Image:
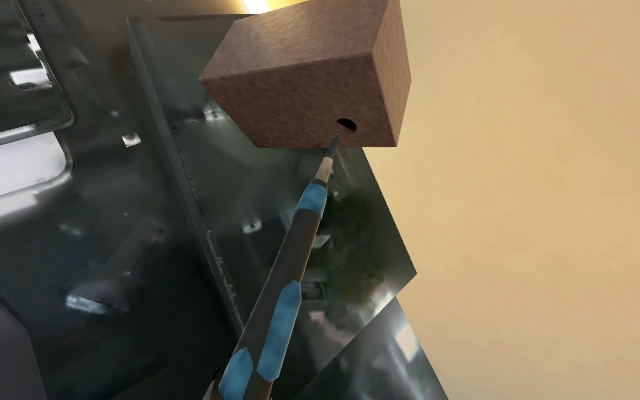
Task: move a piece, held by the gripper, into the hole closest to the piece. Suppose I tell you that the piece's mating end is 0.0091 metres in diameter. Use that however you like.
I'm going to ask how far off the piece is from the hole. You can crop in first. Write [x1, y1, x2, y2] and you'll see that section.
[260, 70, 390, 200]
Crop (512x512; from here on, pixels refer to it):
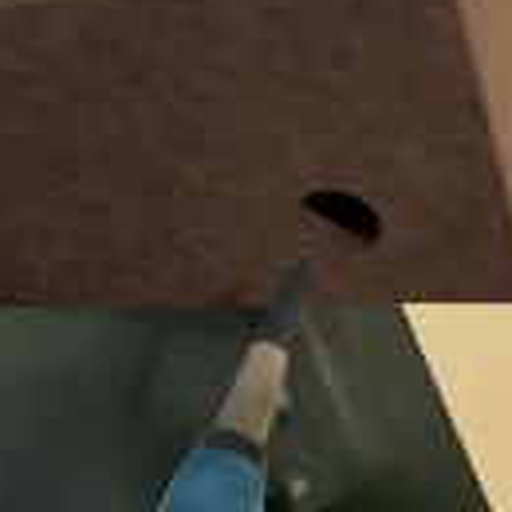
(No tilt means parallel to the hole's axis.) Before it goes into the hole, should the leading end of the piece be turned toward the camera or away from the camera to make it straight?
toward
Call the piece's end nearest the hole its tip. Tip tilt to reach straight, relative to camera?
6° toward the camera.
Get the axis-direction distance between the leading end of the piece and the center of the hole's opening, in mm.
9.2 mm
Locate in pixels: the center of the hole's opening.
[338, 221]
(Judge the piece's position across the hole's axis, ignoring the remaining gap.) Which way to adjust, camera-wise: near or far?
Far.
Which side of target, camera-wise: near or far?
Near.
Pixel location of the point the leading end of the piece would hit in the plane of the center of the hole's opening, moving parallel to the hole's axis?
[322, 201]
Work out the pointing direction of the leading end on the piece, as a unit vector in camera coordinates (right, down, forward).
[0.29, -0.83, 0.48]
